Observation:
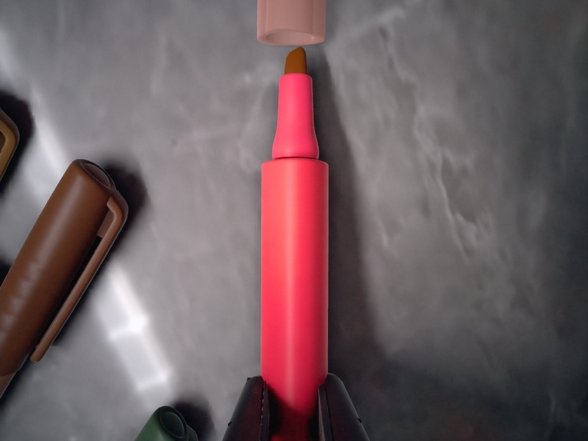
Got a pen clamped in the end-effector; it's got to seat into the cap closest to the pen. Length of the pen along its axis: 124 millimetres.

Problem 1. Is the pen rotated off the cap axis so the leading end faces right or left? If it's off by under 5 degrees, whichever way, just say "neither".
neither
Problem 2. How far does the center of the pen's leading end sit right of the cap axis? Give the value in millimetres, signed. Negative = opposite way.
+2.0
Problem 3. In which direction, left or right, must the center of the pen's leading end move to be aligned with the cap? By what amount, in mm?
left, 2.0 mm
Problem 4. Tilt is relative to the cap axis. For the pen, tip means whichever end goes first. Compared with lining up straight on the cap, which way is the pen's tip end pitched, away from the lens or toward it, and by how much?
Away from the lens, 10°
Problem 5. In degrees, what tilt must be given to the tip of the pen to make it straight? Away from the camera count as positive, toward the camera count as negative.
-10°
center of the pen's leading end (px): (297, 46)
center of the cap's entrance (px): (289, 38)
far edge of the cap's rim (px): (289, 43)
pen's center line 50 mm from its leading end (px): (296, 266)
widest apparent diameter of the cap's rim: 47 px
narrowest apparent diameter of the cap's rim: 11 px
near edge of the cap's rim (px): (289, 32)
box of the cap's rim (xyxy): [266, 32, 312, 43]
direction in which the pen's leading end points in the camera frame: [0.00, -1.00, -0.01]
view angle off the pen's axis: 68 degrees
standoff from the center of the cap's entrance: 1.7 mm
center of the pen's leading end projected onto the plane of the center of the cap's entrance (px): (298, 38)
